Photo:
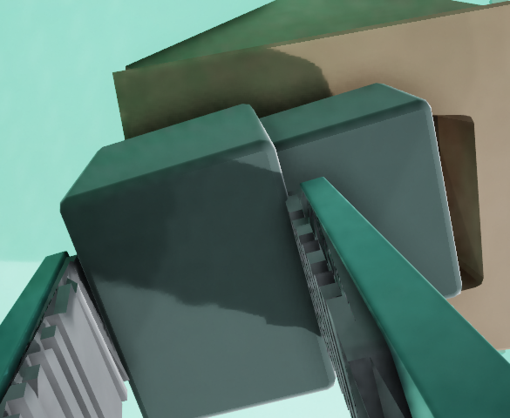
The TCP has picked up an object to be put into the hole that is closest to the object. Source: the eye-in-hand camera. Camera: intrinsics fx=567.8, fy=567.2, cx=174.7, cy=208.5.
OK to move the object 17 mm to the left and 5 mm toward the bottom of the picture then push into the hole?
No. That move goes the wrong way. Tilt the object's tail end 3.6 deg to the left and 6.3 deg toward the top of the picture, pivoting on its leading end. Roll it 7.5 deg clockwise, as seen from its tail end. Move the object 17 mm to the right and 5 mm toward the bottom of the picture. Then guide it straight in.
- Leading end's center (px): [260, 204]
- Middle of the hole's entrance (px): [332, 222]
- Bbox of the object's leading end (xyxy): [102, 85, 412, 323]
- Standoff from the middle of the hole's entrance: 5 mm
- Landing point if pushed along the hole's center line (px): [259, 200]
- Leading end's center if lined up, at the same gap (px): [335, 227]
